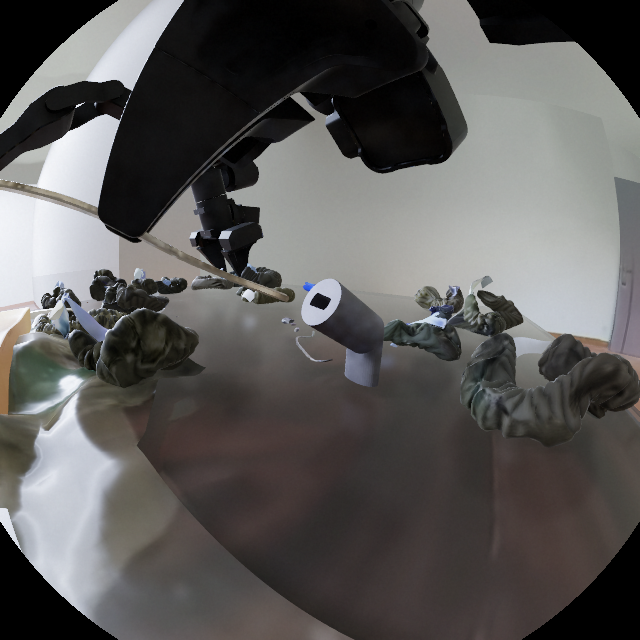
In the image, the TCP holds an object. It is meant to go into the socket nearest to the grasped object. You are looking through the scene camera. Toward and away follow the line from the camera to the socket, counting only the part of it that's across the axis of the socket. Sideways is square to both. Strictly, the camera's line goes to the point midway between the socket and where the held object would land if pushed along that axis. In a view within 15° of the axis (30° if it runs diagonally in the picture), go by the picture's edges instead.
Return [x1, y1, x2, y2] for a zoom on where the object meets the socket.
[190, 210, 360, 380]
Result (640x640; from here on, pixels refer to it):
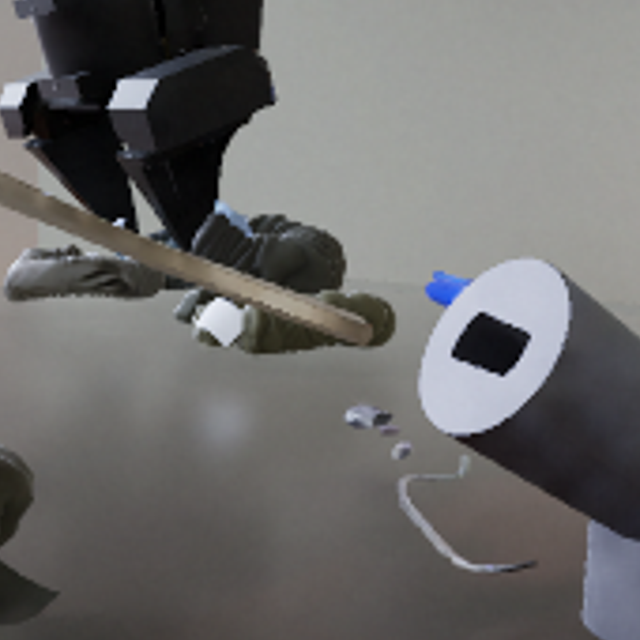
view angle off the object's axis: 59°
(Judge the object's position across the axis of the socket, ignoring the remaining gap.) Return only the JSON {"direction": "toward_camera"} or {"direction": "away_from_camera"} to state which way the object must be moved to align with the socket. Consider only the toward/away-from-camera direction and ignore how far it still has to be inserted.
{"direction": "away_from_camera"}
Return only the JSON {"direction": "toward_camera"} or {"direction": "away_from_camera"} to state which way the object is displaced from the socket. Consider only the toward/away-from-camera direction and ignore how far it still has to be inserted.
{"direction": "toward_camera"}
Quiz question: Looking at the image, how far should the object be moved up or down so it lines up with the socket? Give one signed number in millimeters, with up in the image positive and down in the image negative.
+4.6 mm
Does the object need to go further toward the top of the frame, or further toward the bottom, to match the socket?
Further toward the top
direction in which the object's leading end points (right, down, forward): [0.72, 0.28, 0.64]
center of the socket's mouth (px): [490, 343]
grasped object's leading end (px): [371, 334]
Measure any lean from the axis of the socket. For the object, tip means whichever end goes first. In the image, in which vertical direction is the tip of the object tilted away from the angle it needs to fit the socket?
Up
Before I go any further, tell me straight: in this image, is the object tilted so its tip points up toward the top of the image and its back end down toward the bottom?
Yes
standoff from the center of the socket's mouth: 12.5 mm
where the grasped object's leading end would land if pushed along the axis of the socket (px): [481, 404]
